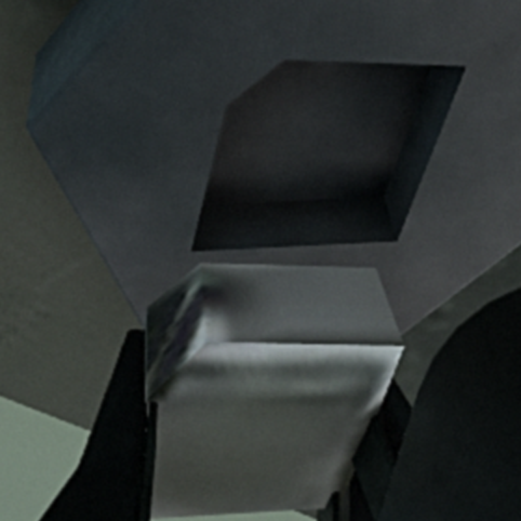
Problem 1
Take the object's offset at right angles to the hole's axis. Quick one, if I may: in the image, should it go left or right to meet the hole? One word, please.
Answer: right

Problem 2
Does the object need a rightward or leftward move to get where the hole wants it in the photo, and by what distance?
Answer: Rightward, 17.3 mm

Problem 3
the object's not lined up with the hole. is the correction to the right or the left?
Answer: to the right

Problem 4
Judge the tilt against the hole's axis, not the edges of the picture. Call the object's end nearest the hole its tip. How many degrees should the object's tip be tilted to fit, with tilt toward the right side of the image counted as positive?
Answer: 1.5°

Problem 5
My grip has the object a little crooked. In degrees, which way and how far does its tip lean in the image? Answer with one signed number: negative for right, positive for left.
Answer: 1.5°

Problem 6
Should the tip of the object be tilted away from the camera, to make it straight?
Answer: No

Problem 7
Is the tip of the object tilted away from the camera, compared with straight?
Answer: Yes

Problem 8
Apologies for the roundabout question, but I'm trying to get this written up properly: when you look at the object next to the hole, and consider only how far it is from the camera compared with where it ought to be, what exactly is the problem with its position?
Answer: It's too far from the camera

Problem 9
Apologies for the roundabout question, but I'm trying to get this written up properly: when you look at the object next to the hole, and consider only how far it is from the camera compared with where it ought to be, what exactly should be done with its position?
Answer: Move it closer to the camera
